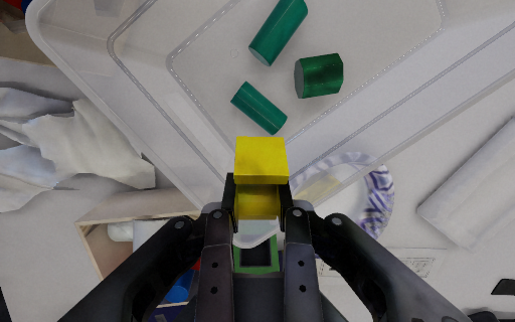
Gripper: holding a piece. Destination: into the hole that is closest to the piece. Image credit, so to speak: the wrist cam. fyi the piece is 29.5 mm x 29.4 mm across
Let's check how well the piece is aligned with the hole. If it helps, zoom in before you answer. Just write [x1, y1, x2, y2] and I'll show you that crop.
[160, 150, 330, 320]
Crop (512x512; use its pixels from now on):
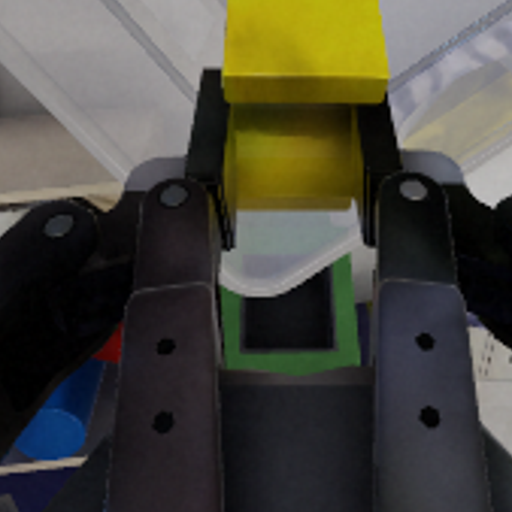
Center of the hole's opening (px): (288, 300)
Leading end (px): (290, 158)
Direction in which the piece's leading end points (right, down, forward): [-0.05, 0.63, 0.77]
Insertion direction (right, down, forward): [-0.06, 0.68, 0.73]
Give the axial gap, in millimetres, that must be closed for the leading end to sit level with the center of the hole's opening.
Hard to tell from this far: probably 65 to 89 mm. A closer look would settle it.
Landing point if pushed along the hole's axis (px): (279, 272)
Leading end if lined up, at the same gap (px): (304, 191)
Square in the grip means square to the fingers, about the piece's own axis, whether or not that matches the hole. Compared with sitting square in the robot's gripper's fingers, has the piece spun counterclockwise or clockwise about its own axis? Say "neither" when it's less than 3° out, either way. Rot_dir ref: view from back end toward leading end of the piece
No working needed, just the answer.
neither
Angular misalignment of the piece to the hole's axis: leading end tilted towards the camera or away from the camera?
Away
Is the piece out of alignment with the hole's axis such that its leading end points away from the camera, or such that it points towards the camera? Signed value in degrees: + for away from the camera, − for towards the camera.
3.8
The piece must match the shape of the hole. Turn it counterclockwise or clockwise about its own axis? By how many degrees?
Counterclockwise, 0.2°
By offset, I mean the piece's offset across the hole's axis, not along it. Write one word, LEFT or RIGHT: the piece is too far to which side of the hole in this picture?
LEFT
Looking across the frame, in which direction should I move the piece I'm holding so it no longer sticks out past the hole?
To the right.
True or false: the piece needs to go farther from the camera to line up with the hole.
False
